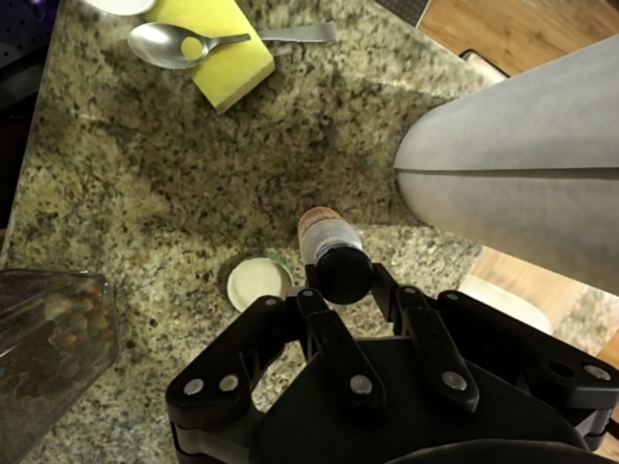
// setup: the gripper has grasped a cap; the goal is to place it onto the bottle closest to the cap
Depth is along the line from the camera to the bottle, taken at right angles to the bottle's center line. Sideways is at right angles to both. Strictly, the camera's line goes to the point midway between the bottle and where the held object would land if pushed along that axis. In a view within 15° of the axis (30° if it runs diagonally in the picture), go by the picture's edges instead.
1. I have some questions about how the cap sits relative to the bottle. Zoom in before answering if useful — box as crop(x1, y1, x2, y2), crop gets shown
crop(290, 200, 390, 300)
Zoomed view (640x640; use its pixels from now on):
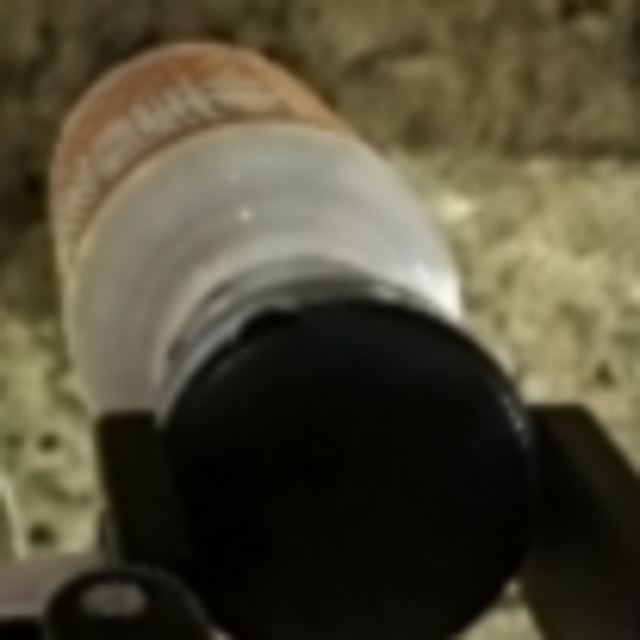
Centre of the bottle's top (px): (300, 391)
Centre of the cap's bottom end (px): (327, 451)
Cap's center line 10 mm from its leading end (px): (343, 483)
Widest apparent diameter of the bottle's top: 284 px
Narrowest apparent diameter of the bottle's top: 261 px
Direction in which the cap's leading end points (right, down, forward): [-0.03, -0.18, 0.98]
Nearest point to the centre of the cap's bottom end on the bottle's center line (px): (309, 409)
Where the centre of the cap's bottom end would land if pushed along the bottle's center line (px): (318, 432)
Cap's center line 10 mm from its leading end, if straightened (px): (347, 489)
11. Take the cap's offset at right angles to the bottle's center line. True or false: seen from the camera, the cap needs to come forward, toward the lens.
True
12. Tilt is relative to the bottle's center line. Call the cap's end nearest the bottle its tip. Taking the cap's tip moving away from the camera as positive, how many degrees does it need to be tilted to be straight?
-4°
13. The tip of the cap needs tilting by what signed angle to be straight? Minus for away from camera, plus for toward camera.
+4°
